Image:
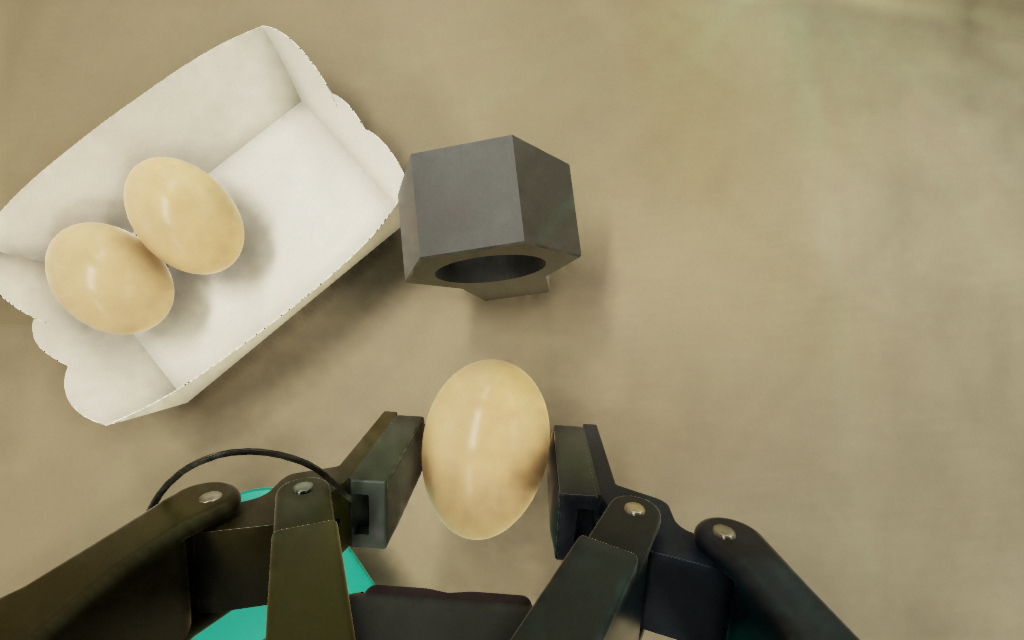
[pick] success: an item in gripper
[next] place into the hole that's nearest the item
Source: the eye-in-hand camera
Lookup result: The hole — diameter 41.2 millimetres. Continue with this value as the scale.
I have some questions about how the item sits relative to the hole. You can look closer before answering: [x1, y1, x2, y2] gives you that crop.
[290, 150, 760, 620]
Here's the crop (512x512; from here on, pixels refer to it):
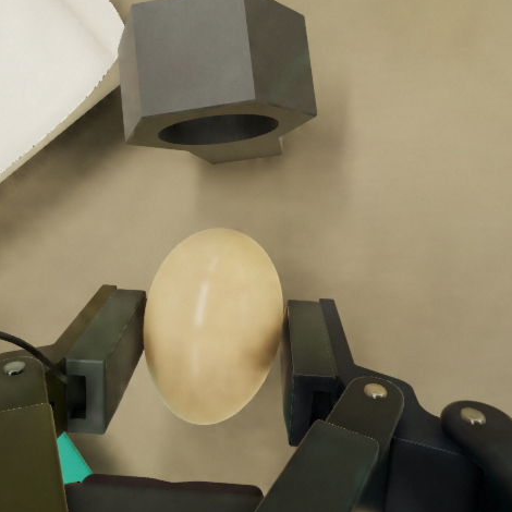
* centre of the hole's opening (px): (218, 131)
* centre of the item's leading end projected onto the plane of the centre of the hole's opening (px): (216, 121)

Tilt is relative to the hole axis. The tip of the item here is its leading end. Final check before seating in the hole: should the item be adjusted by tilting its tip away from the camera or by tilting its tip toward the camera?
It should be adjusted by tilting its tip 9° away from the camera.

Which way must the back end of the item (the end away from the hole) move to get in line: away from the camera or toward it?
Toward it
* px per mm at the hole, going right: 2.9
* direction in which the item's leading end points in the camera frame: [0.15, -0.99, -0.02]
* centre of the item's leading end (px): (227, 229)
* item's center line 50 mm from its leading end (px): (203, 388)
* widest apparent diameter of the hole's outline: 121 px
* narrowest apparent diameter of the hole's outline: 28 px

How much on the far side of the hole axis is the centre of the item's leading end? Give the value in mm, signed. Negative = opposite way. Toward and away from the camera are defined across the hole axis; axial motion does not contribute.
-13

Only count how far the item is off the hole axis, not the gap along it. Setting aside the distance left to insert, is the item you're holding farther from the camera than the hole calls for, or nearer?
Nearer
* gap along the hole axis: 34 mm
